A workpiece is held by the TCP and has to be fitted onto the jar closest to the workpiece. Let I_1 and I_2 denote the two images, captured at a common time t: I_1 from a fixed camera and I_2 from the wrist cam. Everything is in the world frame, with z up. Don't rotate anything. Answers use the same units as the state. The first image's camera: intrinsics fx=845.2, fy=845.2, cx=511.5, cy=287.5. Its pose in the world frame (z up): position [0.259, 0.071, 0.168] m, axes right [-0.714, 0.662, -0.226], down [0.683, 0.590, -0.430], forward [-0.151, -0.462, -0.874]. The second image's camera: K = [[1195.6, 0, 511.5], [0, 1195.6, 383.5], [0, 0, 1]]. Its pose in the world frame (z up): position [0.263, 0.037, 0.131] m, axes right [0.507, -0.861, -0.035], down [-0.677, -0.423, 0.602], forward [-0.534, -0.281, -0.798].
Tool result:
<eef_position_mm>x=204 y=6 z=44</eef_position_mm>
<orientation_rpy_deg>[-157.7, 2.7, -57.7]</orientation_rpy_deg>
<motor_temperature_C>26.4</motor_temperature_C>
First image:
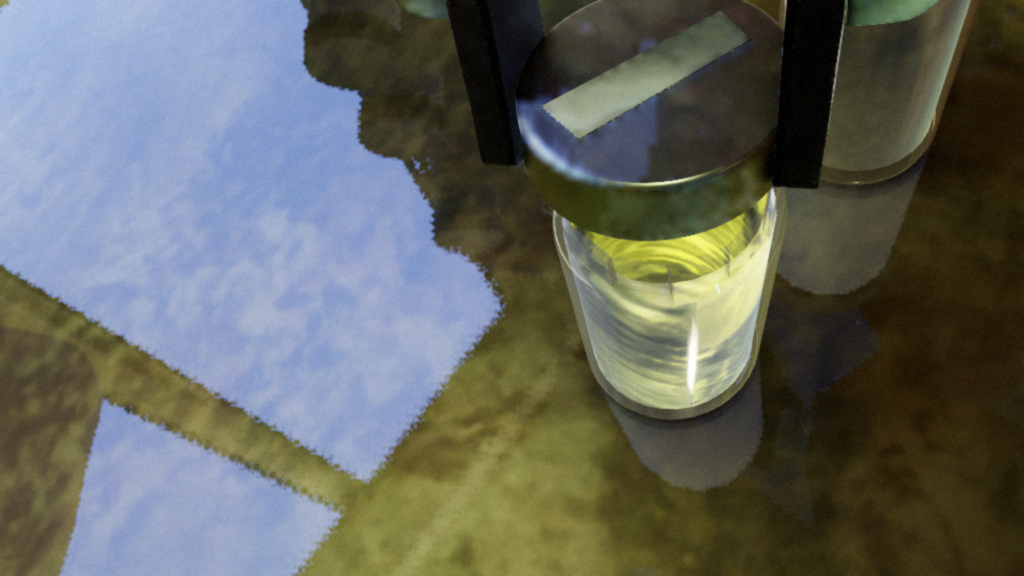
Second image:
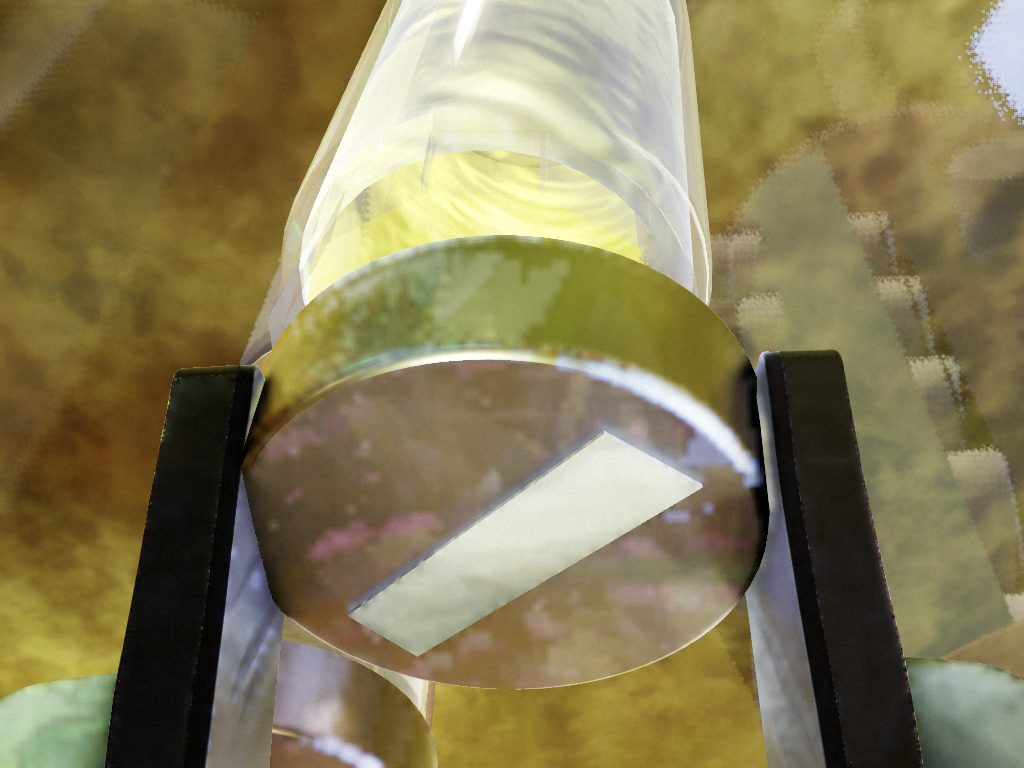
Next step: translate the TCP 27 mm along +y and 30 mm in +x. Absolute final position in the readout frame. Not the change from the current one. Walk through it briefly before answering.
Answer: Now at x=204 y=6 z=44
Move by x=30 y=27 z=0
x: 204 + 30 = 234
y: 6 + 27 = 33
z: 44 + 0 = 44
=> x=234 y=33 z=44

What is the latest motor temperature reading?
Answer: 26.4 C

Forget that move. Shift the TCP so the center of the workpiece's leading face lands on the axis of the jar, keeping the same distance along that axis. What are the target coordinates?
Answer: x=207 y=11 z=44
